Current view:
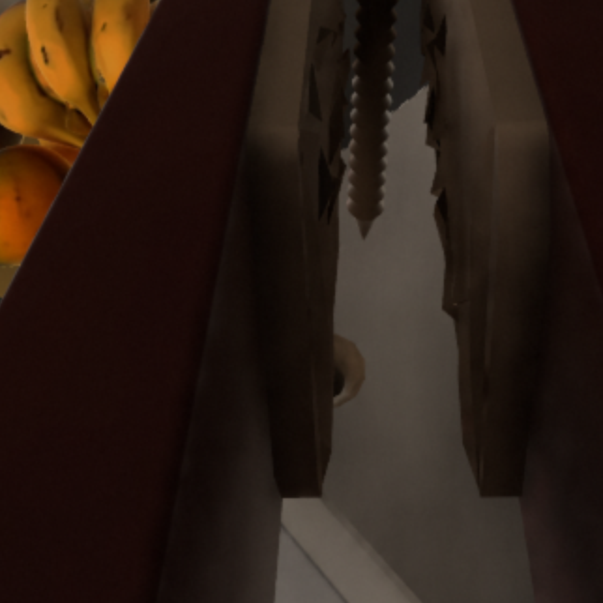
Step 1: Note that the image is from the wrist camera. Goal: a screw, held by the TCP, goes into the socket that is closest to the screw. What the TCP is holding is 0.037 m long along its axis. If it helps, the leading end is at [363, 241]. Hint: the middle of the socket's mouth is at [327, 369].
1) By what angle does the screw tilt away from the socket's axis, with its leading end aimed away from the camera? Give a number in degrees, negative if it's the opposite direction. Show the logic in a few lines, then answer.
If it were straight, the screw would be seen about 37° from end-on
It's seen about 42° from end-on
Its upper end leans 42 - 37 = 5° away from the camera, so its leading end points toward the camera
So: -5

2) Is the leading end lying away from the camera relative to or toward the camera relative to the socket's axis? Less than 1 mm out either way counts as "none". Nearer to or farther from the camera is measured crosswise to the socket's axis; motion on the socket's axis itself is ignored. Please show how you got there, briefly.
Leading end at [363, 241], socket at [327, 369]
Gap along the axis ≈ 14.9 mm
Pushed straight in, it lands at [357, 330]
Its miss has a component of 40.1 px away from the camera
Scale that way ≈ 9.31 px/mm
Offset = 40.1 / 9.31 = 4.3 mm
So: Away
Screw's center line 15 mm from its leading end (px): [370, 122]
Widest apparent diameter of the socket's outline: 64 px
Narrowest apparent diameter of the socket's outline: 62 px
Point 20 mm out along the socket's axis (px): [332, 245]
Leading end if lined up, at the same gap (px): [330, 279]
